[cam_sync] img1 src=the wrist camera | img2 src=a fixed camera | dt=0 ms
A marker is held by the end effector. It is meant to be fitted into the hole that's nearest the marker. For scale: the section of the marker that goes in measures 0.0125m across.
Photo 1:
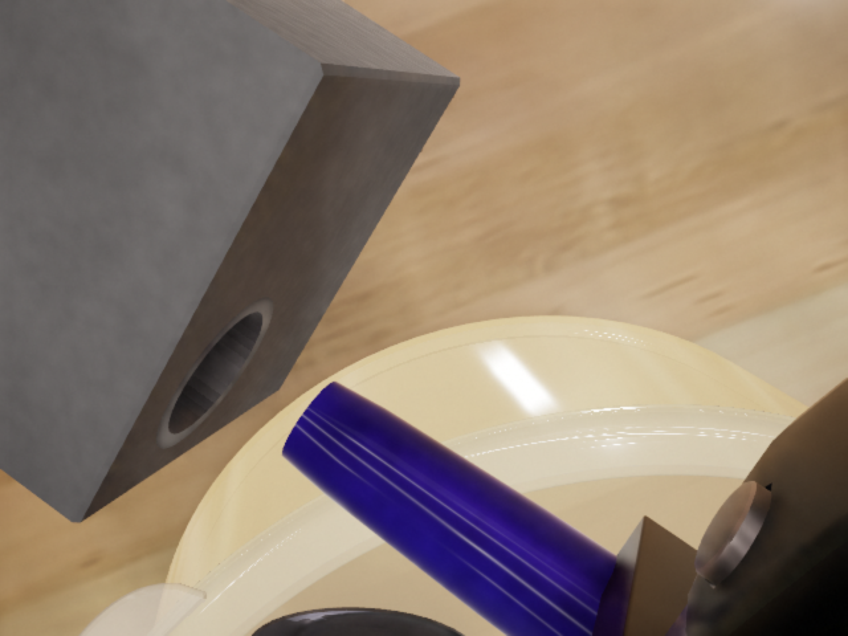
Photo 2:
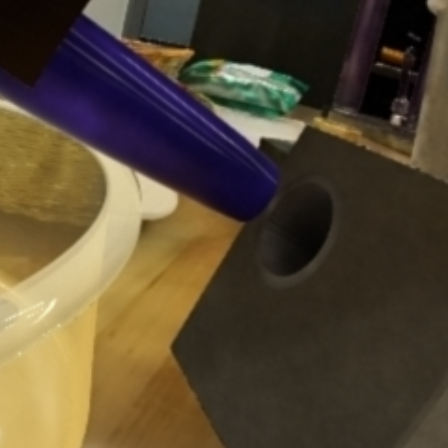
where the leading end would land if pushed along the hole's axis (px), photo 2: [311, 224]
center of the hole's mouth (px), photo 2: [294, 228]
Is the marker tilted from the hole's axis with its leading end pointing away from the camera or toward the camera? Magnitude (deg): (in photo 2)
away, 2°
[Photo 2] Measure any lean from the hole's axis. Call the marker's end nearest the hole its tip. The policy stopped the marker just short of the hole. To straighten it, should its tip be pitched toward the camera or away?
Its tip should be pitched toward the camera.
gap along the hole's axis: 1.2 cm
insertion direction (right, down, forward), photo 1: [-0.82, -0.56, 0.11]
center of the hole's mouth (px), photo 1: [217, 373]
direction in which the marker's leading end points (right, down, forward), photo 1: [-0.82, -0.55, 0.15]
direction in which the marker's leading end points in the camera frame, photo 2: [0.66, 0.44, 0.61]
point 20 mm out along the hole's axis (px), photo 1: [369, 481]
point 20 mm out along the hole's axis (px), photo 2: [189, 170]
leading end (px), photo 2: [254, 191]
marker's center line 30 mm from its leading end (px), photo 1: [554, 591]
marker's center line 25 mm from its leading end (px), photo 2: [100, 92]
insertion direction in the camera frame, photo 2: [0.70, 0.42, 0.59]
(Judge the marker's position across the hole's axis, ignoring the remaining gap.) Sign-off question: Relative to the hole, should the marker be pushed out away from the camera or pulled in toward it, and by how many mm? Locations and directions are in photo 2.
Out away from the camera, 3 mm
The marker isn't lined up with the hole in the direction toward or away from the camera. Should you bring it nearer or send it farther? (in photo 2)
Farther
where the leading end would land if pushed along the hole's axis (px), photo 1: [220, 355]
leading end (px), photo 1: [309, 418]
